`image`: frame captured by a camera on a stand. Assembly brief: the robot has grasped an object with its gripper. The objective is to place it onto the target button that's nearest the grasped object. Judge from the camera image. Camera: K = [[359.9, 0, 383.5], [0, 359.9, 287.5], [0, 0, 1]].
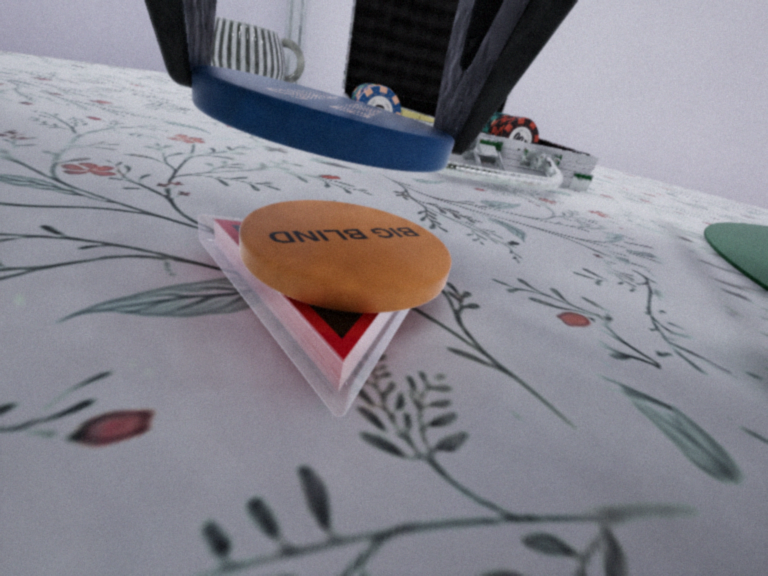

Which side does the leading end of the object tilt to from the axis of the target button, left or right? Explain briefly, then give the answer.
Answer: Leading end at (329, 133)
10 mm back along its center line: (339, 77)
If it were straight, that would be at (335, 76)
The difference has a component of 3.4 px right
At about 5.44 px/mm, that's 3.4 / 5.44 = 0.6 mm
Its back end leans asin(0.6 / 10) = 3° that way, so its leading end points left
=> left
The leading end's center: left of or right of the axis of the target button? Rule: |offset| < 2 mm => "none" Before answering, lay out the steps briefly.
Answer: Leading end at (329, 133), target button at (351, 234)
Gap along the axis ≈ 21.1 mm
Pushed straight on, it lands at (318, 230)
Its miss has a component of 32.8 px left
Scale that way ≈ 4.35 px/mm
Offset = 32.8 / 4.35 = 7.5 mm
=> left
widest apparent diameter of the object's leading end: 262 px
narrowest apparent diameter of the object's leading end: 39 px
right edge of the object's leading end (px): (443, 163)
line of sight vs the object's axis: 82°
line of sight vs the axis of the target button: 68°
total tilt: 4°
